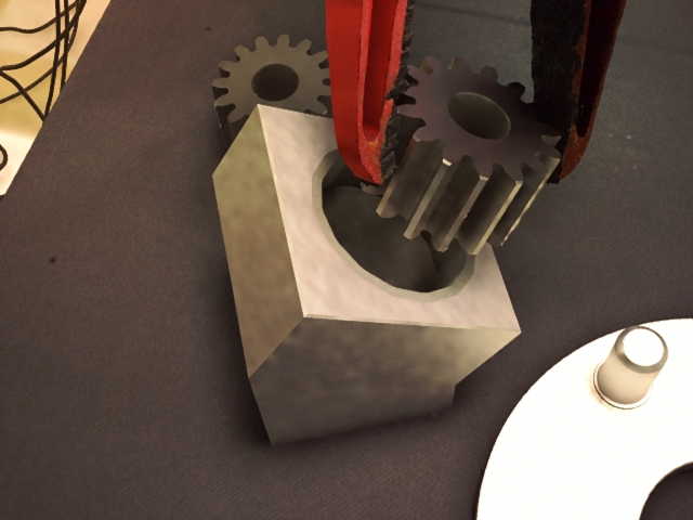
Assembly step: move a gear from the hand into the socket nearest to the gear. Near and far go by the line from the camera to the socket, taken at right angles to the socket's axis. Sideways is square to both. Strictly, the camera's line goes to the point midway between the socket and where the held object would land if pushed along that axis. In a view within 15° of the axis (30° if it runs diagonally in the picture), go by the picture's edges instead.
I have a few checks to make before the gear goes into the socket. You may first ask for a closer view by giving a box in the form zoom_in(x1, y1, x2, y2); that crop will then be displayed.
zoom_in(280, 50, 590, 360)
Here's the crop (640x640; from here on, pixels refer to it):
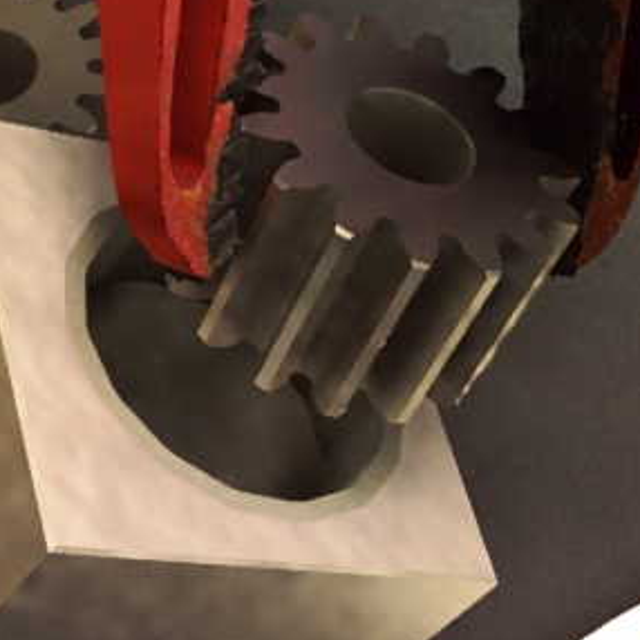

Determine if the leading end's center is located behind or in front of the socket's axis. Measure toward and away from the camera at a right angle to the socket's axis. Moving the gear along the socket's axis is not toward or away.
behind

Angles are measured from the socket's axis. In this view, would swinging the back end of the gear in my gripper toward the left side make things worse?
Yes

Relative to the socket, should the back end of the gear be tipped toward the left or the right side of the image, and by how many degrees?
Toward the right side, 10.9 degrees
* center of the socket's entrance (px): (239, 350)
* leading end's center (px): (326, 289)
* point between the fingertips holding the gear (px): (362, 271)
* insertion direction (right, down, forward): [-0.48, 0.54, 0.69]
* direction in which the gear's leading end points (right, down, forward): [-0.31, 0.63, 0.72]
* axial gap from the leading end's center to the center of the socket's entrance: 14.8 mm
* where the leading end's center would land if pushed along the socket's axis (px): (261, 358)
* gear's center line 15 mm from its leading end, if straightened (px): (397, 213)
